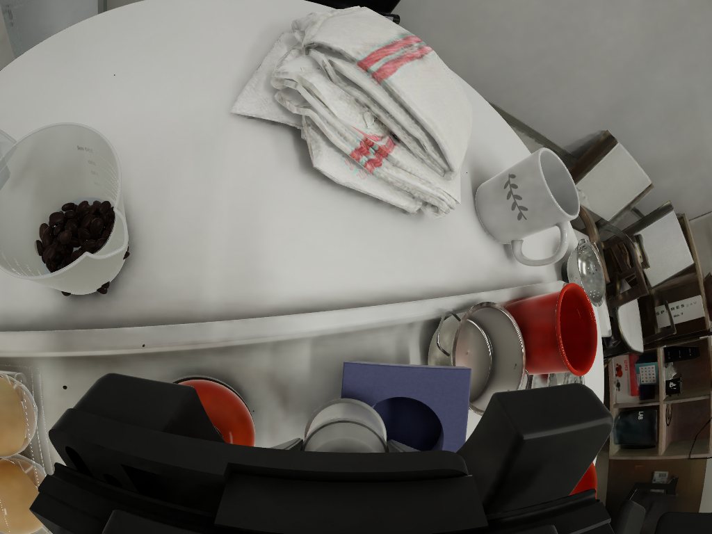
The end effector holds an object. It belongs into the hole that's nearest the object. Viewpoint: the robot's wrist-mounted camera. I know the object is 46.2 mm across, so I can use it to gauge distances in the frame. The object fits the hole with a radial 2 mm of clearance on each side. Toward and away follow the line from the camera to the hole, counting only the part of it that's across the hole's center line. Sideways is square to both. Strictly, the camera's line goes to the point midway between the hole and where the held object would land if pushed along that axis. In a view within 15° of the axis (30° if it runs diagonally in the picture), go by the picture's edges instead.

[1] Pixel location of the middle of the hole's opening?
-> (399, 439)

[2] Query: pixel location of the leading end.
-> (345, 436)

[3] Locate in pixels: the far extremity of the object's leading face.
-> (323, 467)

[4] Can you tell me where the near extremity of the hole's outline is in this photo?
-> (424, 403)

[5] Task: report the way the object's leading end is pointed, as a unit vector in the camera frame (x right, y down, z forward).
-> [-0.02, 0.27, 0.96]

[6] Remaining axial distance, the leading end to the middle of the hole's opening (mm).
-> Unclear when looking along the axis: probably 0 to 11 mm. A look from the side would settle it.

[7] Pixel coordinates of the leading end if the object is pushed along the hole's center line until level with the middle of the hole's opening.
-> (348, 434)

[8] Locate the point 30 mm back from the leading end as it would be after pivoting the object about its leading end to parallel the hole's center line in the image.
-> (330, 450)

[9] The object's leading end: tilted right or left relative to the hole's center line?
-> left

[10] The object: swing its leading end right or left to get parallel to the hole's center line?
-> right

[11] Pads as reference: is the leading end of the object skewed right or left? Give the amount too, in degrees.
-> 0°

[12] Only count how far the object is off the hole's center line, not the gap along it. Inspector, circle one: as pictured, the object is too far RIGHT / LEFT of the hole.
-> Left

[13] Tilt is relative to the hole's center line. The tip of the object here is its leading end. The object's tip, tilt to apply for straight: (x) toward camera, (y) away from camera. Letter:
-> x

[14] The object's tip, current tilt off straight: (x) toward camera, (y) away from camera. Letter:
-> y
